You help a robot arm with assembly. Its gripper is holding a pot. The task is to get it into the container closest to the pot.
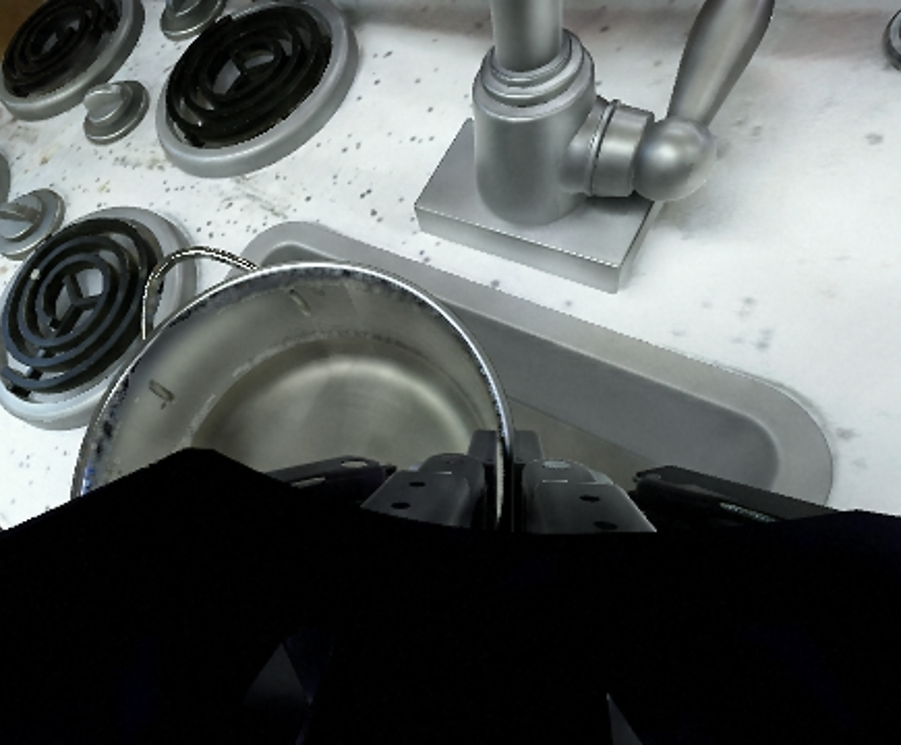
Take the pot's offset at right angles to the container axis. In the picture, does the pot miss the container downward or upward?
It misses downward in the picture.
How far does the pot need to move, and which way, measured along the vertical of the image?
10.7 mm toward the top
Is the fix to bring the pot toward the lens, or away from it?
Toward the lens, 9.4 mm.
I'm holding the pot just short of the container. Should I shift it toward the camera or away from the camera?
I should shift it toward the camera.
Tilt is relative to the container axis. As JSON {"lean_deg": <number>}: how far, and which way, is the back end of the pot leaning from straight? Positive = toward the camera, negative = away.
{"lean_deg": 4}
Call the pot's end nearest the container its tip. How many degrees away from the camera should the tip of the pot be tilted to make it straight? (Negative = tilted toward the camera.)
-4°
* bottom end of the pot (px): (339, 495)
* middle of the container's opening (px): (378, 481)
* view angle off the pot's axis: 19°
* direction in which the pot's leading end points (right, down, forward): [0.24, 0.37, 0.90]
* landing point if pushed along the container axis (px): (346, 497)
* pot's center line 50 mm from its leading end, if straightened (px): (277, 469)
